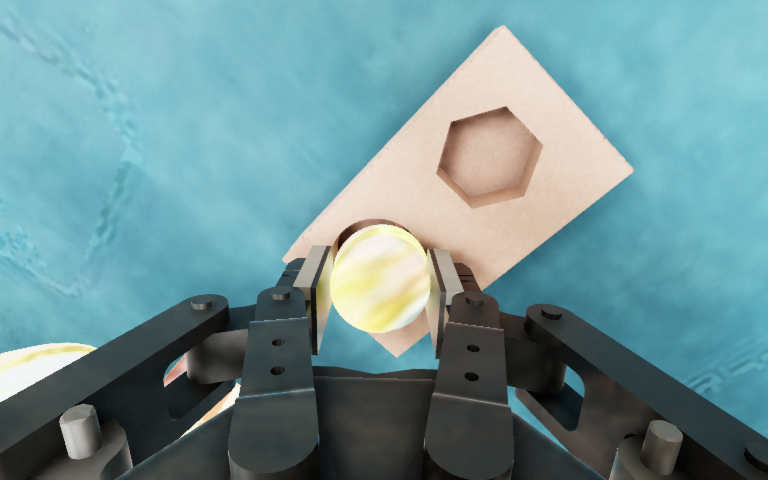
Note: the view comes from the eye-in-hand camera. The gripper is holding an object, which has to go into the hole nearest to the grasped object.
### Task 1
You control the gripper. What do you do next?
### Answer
Swing the object's tail end 3° to the left and 15° further from the camera, pivoting on its leading end. Move the object 2.2 mm to the left. Then slide it straight in.

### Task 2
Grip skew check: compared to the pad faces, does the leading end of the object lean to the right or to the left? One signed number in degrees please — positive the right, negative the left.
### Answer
1
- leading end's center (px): [380, 270]
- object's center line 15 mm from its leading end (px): [379, 280]
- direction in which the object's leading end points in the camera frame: [0.01, -0.17, 0.99]
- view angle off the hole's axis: 27°
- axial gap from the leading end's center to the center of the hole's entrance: 3.9 mm
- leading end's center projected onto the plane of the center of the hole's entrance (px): [381, 265]
